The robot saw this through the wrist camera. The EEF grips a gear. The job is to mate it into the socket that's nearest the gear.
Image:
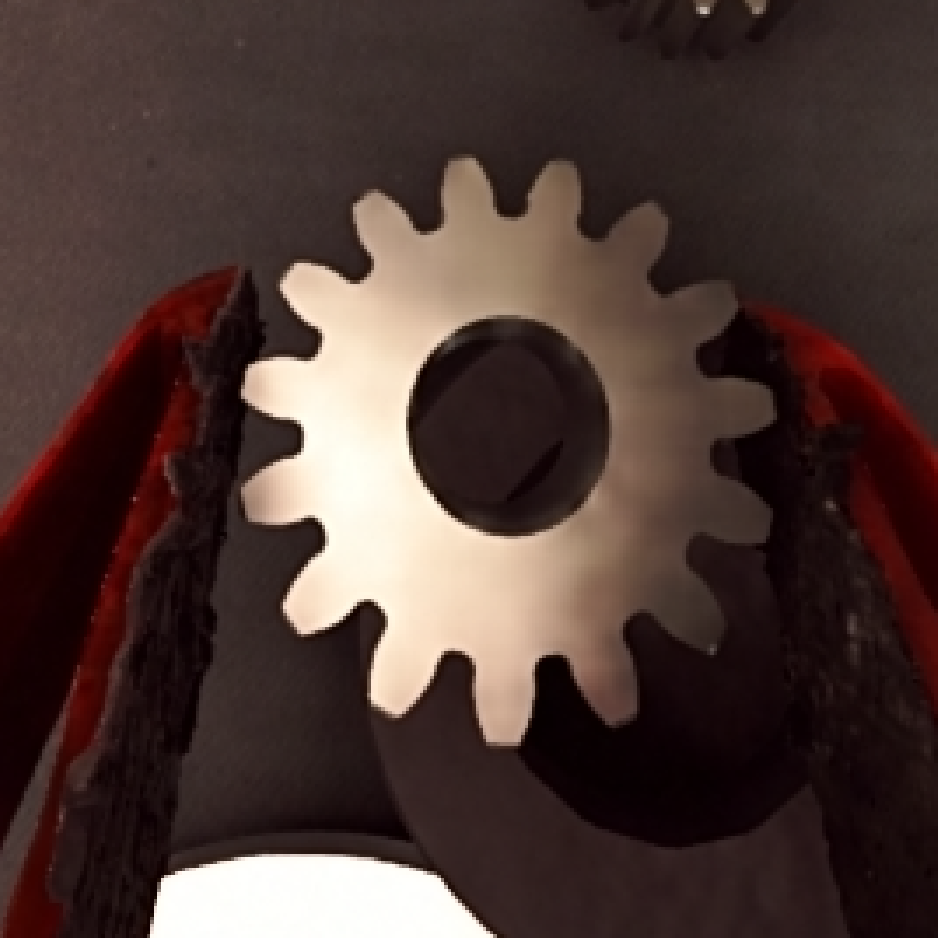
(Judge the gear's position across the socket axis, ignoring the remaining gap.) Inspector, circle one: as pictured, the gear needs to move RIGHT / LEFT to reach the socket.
Right

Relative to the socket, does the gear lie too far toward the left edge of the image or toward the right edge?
It lies too far toward the left edge.

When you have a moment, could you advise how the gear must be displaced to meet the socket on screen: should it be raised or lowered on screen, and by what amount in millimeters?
Lowered, 21.6 mm

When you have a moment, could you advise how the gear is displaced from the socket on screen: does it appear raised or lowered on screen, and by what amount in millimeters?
Raised, 21.6 mm

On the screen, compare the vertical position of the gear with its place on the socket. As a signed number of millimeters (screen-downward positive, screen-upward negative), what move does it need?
+21.6 mm
